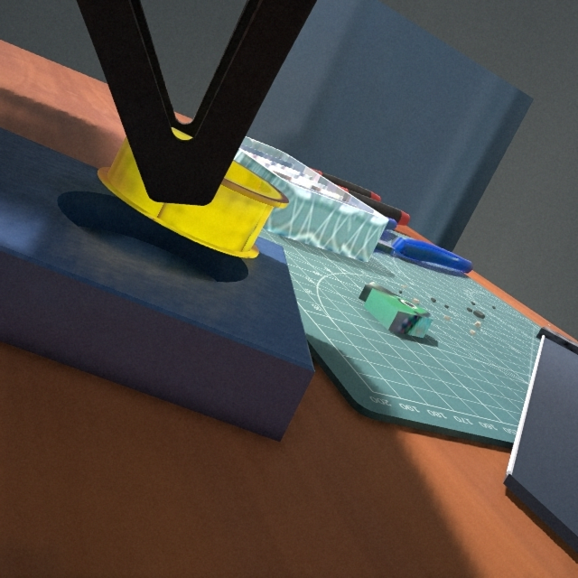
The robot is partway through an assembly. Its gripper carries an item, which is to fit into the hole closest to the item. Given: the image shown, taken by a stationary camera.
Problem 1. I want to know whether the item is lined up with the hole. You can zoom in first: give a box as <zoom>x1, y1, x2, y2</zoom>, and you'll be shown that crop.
<zoom>0, 50, 350, 400</zoom>
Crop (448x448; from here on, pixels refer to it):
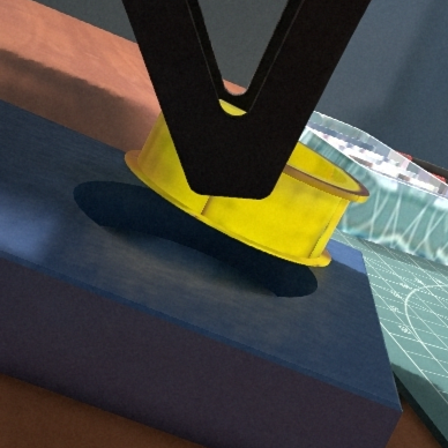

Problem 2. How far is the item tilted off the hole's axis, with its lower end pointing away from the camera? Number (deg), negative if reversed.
-1

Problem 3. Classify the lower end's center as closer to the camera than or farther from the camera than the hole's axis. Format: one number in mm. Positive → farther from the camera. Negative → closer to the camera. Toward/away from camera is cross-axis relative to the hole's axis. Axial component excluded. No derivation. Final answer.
15

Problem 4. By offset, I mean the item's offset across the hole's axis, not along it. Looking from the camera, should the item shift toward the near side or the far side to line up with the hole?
Near side

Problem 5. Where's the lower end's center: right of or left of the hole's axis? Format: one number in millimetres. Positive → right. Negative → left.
4

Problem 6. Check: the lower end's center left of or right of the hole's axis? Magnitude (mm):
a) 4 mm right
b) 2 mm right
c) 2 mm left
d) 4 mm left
a

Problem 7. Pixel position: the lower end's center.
(231, 207)

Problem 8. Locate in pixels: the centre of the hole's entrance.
(200, 236)

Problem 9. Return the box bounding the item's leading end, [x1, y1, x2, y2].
[124, 151, 330, 266]

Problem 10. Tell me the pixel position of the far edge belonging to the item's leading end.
(237, 188)

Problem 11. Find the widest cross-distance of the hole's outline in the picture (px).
262

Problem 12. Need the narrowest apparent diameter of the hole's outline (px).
68

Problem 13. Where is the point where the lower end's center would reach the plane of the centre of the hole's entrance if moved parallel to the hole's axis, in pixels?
(223, 226)
